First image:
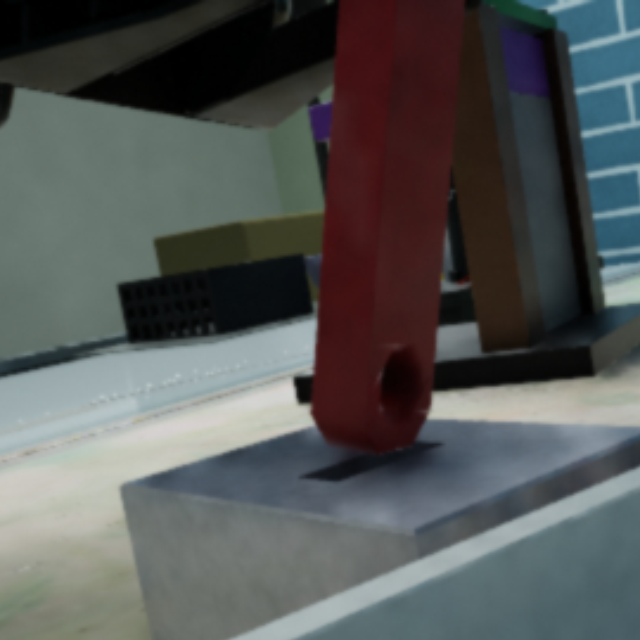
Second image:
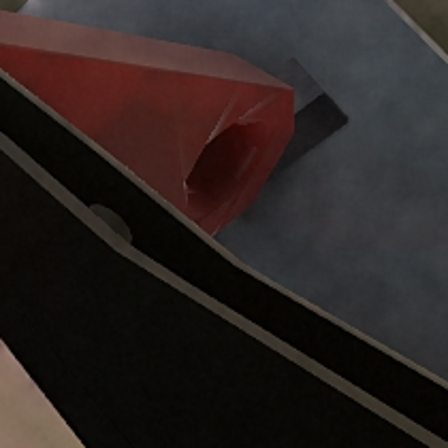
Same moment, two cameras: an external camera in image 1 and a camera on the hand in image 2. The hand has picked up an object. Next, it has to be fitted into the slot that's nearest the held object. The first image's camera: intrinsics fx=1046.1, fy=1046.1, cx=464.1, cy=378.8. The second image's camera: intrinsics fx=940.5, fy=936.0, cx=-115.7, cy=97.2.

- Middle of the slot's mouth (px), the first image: (372, 460)
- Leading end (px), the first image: (370, 446)
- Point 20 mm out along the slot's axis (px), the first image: (349, 327)
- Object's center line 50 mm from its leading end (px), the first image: (397, 102)
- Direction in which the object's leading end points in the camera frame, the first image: [-0.09, 0.99, 0.12]
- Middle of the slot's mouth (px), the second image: (248, 143)
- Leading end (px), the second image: (243, 148)
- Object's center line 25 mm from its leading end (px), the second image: (110, 138)
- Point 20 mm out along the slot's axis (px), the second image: (191, 134)
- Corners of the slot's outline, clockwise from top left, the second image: (157, 163), (293, 56), (350, 120), (206, 227)
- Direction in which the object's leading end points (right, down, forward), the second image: [0.78, 0.07, 0.62]
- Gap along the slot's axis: 2.0 mm
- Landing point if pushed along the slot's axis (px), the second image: (248, 149)
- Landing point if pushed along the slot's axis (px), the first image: (373, 459)
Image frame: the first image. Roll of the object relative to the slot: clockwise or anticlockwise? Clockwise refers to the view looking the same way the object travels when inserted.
Anticlockwise
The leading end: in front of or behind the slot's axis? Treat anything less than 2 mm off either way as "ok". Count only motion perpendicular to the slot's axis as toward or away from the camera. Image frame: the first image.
ok
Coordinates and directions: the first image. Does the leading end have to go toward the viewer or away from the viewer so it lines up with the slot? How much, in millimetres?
Toward, 0.7 mm
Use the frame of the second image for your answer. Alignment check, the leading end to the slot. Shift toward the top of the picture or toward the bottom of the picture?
Up
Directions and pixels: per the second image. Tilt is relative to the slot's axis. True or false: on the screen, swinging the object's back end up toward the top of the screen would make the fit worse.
False
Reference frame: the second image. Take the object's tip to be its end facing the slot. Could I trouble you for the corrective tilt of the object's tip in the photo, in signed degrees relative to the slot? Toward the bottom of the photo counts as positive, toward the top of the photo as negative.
+2°
